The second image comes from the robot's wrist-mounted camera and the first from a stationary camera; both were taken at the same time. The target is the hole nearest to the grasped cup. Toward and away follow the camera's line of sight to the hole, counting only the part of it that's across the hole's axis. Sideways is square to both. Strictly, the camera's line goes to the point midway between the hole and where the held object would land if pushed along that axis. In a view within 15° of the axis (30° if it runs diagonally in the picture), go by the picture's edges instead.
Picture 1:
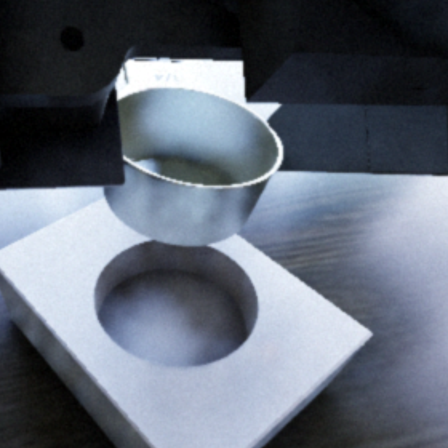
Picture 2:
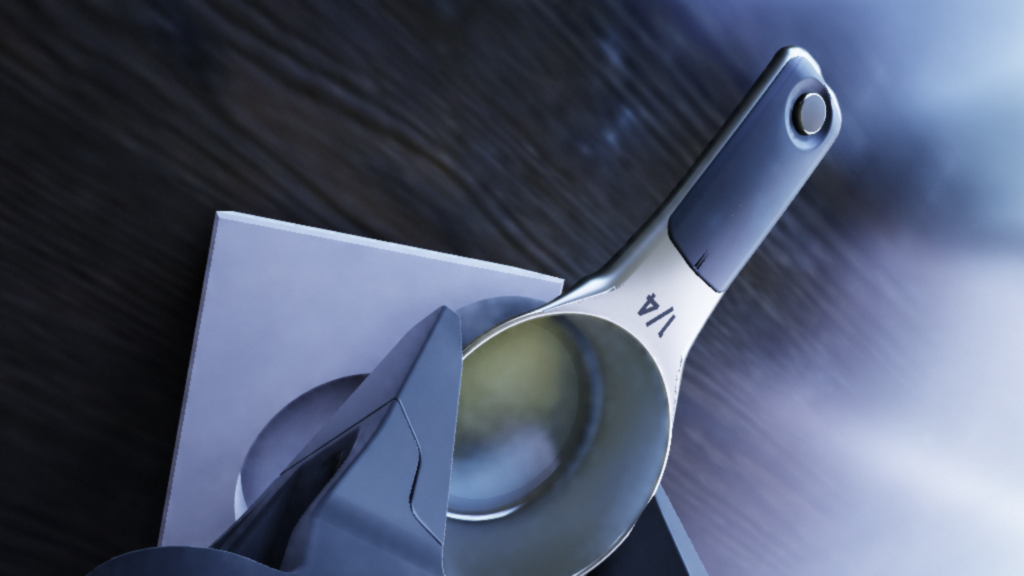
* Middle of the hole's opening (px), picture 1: (175, 295)
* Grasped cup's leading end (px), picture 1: (176, 198)
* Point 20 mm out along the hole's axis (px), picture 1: (182, 254)
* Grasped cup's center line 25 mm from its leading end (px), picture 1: (192, 132)
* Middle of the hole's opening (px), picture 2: (367, 490)
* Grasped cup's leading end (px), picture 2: (496, 409)
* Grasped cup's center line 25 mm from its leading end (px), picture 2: (549, 458)
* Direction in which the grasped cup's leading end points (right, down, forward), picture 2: [-0.43, -0.19, 0.88]
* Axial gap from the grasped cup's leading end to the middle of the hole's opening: 14.0 mm
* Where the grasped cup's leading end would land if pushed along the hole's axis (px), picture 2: (478, 392)
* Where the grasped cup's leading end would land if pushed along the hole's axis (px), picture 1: (172, 227)
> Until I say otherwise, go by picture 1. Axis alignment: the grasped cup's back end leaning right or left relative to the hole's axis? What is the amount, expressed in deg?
Right, 6°
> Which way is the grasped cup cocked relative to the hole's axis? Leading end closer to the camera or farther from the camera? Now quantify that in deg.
Closer, 2°
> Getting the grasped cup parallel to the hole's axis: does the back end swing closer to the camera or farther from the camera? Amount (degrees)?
Closer, 2°
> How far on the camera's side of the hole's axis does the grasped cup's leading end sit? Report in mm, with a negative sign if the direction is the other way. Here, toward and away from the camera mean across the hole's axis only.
-35.0
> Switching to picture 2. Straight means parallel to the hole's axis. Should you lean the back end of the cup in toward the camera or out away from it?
toward
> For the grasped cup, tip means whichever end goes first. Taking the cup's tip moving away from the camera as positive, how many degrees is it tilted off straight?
-6°
